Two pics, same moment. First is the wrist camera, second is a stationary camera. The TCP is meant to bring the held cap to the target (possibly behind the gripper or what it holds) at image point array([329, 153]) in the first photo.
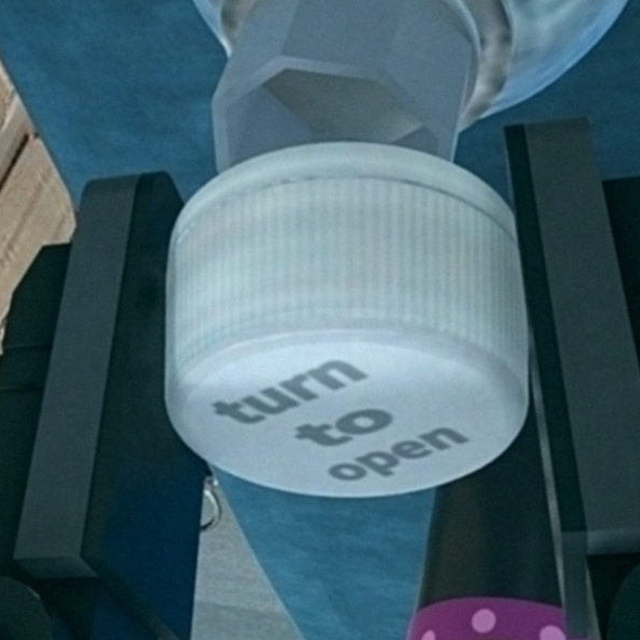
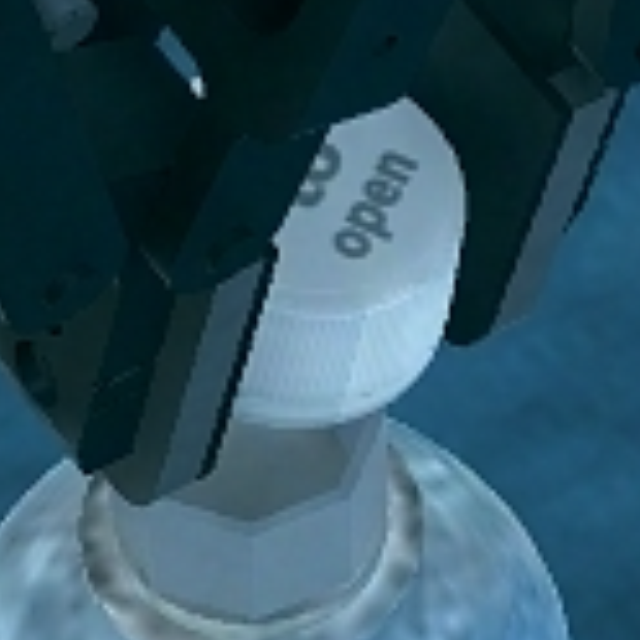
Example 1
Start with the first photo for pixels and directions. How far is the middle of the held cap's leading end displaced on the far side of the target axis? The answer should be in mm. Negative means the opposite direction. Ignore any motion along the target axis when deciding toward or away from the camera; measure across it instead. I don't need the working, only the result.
-3
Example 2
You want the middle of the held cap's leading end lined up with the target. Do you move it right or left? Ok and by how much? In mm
4 mm left
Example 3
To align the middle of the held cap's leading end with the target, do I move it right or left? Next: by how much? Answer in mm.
4 mm left
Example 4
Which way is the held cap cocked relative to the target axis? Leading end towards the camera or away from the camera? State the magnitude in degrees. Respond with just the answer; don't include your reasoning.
1 degree towards
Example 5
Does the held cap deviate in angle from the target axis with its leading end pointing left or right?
Left
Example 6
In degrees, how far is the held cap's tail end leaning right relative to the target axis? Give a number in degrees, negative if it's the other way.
+12
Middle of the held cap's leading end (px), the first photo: [343, 257]
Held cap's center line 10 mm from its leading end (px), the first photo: [343, 353]
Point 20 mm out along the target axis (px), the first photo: [284, 309]
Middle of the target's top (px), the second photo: [245, 417]
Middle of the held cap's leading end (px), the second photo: [273, 290]
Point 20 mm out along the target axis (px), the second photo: [239, 290]
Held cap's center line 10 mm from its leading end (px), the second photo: [293, 222]
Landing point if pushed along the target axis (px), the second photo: [277, 383]
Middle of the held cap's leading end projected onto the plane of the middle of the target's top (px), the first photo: [373, 144]
